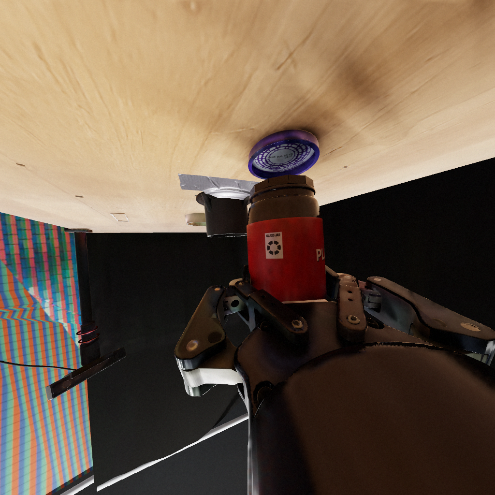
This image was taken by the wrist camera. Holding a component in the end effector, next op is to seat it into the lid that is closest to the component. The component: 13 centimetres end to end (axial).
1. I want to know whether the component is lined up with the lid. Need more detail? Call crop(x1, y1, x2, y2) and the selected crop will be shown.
crop(150, 120, 370, 340)
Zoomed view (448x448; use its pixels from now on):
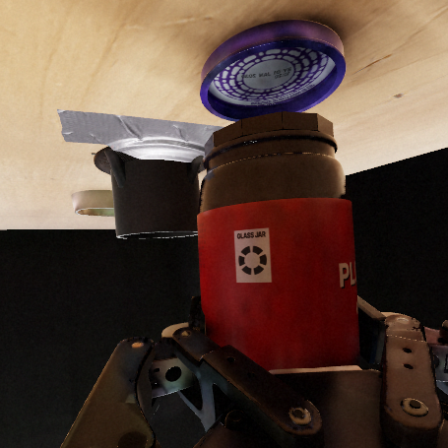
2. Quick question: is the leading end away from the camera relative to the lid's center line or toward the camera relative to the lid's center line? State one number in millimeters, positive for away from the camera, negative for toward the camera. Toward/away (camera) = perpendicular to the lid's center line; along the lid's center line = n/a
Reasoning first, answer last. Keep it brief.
Leading end at (265, 139), lid at (268, 90)
Gap along the axis ≈ 22.9 mm
Pushed straight in, it lands at (263, 91)
Its miss has a component of 0.2 px away from the camera
Scale that way ≈ 1.08 px/mm
Offset = 0.2 / 1.08 = 0.2 mm
So: 0.2
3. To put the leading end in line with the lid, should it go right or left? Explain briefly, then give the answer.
Leading end at (265, 139), lid at (268, 90)
Gap along the axis ≈ 22.9 mm
Pushed straight in, it lands at (263, 91)
Its miss has a component of 5.8 px left
Scale that way ≈ 2.15 px/mm
Offset = 5.8 / 2.15 = 2.7 mm
So: Right
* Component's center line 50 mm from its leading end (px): (271, 242)
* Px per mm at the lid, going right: 2.2
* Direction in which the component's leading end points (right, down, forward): [-0.06, -1.00, -0.02]
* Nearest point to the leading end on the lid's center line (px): (271, 138)
